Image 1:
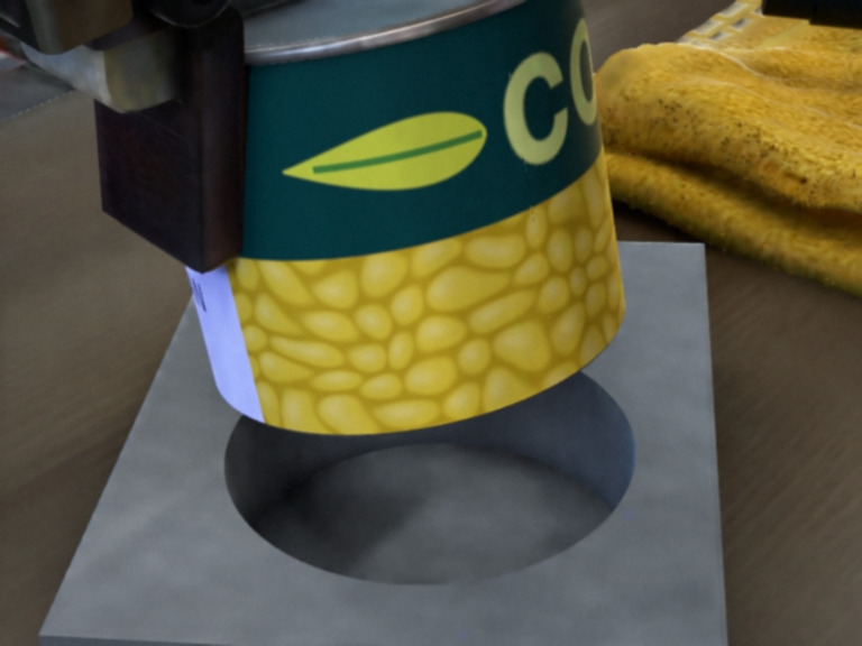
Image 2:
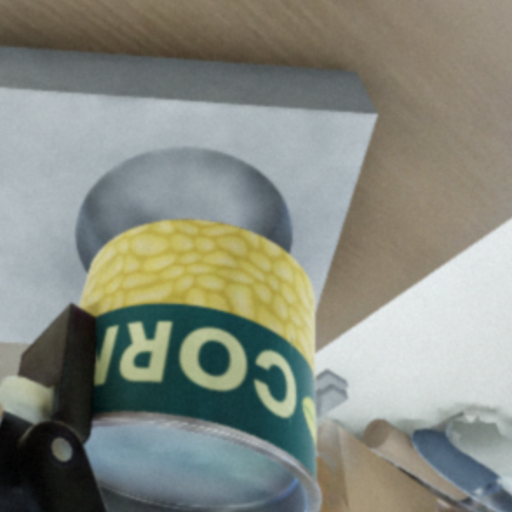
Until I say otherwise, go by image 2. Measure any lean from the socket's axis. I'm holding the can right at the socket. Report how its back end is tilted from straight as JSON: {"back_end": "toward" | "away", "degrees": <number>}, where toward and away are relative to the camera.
{"back_end": "away", "degrees": 8}
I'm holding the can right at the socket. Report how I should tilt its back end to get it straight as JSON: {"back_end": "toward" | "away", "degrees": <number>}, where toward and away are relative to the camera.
{"back_end": "toward", "degrees": 8}
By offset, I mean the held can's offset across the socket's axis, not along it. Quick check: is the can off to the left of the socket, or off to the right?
It's off to the right.
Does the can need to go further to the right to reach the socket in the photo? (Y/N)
N
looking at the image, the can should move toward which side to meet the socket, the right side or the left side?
the left side
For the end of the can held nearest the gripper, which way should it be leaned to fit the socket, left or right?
right
